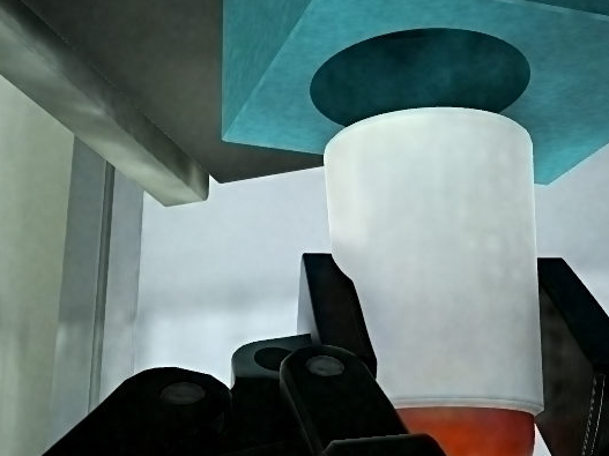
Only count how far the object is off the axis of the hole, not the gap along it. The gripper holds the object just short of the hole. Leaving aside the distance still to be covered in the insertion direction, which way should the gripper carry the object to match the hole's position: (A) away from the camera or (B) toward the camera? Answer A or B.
B
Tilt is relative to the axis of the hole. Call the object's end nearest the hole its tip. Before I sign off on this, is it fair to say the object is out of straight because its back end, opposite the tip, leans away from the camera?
Yes
